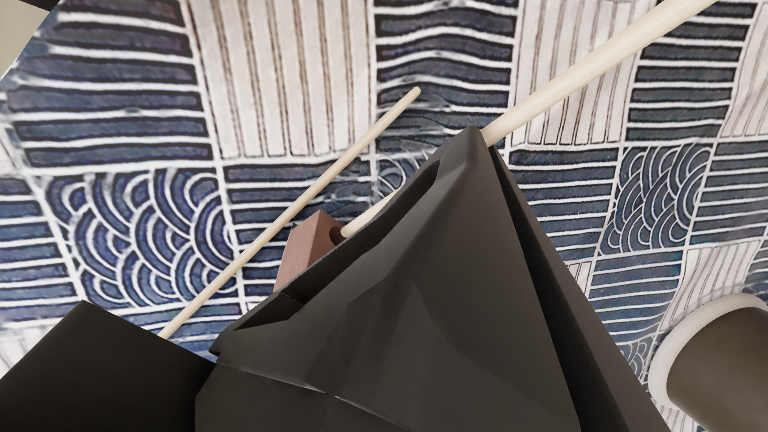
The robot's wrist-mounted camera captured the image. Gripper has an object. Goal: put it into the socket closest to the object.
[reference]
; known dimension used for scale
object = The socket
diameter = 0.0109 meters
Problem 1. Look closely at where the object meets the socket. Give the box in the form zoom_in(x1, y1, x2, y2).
zoom_in(320, 180, 420, 280)
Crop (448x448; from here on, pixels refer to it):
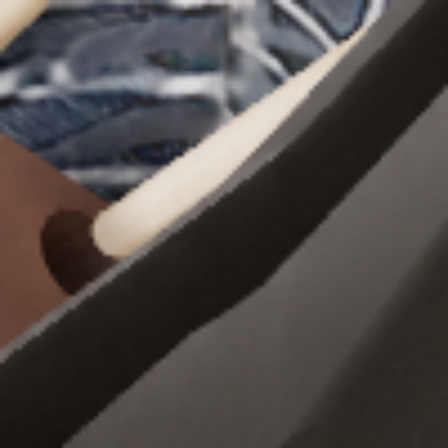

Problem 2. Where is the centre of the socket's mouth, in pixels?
(81, 256)

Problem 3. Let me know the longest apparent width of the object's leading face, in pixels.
49

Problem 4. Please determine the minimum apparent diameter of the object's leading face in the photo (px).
40

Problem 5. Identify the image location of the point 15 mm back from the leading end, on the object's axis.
(187, 185)

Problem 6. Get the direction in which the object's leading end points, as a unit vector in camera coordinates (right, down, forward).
[-0.57, 0.36, 0.74]

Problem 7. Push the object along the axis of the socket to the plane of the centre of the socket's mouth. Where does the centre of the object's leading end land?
(101, 242)

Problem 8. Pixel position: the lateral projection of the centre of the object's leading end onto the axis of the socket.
(93, 249)

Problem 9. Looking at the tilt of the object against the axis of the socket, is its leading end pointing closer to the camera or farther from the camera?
farther

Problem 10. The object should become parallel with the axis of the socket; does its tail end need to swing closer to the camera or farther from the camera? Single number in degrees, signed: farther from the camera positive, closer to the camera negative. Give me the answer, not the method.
16.4

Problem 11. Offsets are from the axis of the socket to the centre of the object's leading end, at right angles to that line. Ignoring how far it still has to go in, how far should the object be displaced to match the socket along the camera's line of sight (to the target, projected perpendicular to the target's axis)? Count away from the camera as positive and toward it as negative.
-4 mm

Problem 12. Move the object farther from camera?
No

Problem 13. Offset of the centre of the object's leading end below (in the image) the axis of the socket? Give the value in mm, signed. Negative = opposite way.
0
